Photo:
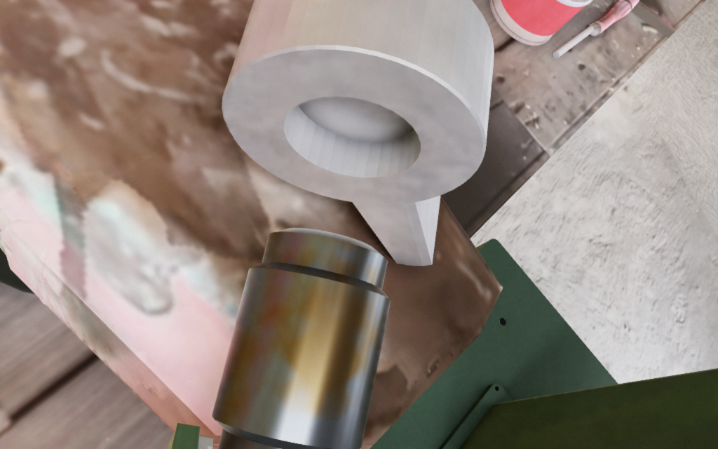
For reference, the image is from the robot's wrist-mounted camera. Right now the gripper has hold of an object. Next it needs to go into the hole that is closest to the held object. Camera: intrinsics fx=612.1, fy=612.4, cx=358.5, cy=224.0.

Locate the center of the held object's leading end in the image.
x=330, y=241
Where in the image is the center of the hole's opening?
x=351, y=140
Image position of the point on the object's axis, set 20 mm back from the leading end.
x=311, y=323
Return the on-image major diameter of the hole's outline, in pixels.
138
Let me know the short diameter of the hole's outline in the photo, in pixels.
77
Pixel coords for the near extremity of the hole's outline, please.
x=360, y=98
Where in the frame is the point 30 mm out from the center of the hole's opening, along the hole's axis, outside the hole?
x=329, y=248
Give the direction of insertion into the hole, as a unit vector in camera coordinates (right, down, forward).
[0.17, -0.88, 0.44]
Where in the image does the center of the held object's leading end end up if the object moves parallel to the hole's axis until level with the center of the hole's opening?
x=348, y=150
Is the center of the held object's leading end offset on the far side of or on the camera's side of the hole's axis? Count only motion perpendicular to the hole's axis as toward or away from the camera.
far side
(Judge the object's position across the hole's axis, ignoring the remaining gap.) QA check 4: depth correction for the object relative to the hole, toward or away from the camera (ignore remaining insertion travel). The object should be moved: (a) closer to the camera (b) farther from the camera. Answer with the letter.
a
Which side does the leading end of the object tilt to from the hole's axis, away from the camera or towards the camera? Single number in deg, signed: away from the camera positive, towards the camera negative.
-13
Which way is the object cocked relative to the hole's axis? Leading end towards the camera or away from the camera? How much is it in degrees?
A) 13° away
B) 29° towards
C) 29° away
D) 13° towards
D
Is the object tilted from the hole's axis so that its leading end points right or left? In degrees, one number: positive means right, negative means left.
1
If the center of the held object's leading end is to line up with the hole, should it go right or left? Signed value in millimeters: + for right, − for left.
0.2
